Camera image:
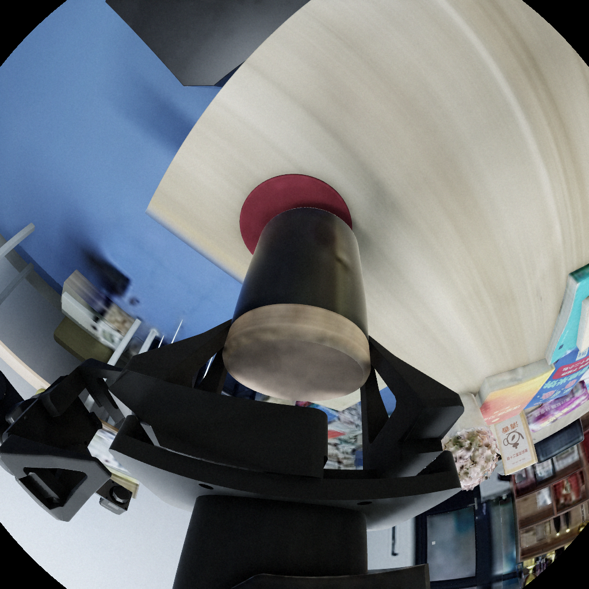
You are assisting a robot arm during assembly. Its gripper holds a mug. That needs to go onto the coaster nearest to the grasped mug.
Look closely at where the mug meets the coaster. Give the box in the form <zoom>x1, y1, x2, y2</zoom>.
<zoom>160, 140, 490, 470</zoom>
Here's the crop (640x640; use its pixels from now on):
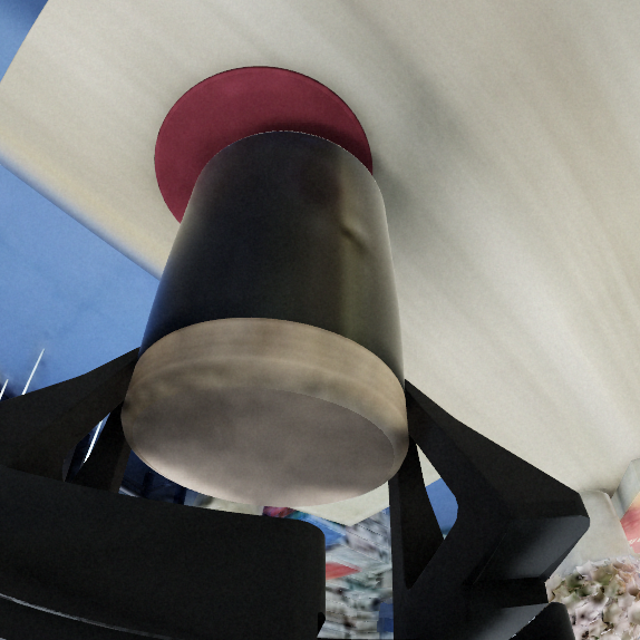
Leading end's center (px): (287, 218)
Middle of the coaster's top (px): (262, 174)
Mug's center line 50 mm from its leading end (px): (278, 309)
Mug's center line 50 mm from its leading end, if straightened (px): (279, 299)
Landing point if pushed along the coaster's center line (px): (289, 199)
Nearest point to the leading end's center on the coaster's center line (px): (258, 191)

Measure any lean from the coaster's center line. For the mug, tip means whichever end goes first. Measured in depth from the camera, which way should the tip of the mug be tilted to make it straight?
Away from the camera

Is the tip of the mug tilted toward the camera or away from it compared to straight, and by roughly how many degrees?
Toward the camera, 5°

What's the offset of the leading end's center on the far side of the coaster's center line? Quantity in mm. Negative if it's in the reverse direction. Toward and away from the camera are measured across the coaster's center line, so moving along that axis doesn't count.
10

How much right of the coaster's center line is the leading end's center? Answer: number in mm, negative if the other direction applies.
13
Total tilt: 5°
